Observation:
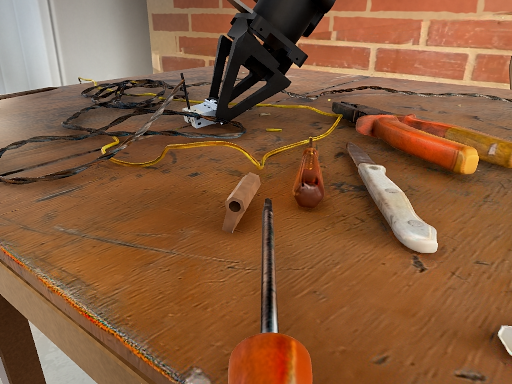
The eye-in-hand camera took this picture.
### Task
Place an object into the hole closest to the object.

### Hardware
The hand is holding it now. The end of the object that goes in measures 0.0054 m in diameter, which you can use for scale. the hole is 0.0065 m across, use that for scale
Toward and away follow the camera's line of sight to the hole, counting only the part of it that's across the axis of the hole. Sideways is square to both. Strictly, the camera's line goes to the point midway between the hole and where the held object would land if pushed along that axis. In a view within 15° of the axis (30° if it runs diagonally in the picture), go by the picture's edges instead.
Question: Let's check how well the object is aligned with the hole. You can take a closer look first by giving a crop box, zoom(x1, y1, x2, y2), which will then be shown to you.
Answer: zoom(210, 140, 350, 280)
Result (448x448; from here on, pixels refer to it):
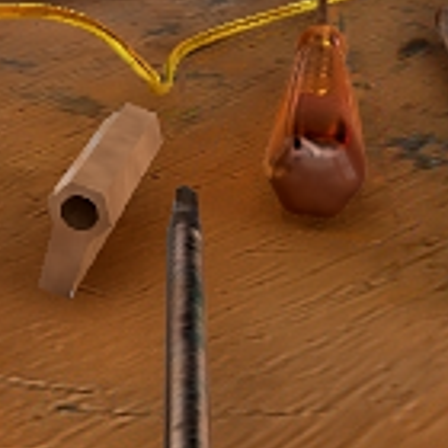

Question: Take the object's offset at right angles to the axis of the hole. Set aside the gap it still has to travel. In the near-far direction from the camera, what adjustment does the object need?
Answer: Move it farther from the camera.

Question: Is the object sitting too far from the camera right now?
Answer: No

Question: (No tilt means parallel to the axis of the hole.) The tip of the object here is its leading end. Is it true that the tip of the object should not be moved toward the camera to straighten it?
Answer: No

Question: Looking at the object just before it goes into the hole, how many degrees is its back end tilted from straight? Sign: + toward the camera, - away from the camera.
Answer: +7°

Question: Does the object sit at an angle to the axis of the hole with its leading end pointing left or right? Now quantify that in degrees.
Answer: left, 11 deg

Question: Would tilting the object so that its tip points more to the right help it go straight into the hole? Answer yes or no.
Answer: yes

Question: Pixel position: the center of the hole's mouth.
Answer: (79, 213)

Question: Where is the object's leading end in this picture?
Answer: (184, 188)

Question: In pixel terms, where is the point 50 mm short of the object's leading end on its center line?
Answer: (187, 349)

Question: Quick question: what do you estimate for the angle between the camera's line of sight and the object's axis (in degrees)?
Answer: 24 deg

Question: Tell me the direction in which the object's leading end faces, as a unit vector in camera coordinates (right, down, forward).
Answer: [0.02, -0.38, 0.92]

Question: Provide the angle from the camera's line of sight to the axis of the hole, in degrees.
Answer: 31 deg

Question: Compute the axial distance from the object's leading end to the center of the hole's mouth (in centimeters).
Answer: 0.09 cm

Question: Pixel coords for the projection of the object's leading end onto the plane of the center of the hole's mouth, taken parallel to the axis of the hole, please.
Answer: (185, 185)

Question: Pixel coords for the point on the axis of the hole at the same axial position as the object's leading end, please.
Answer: (77, 215)

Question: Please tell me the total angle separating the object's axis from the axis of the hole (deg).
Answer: 13 deg
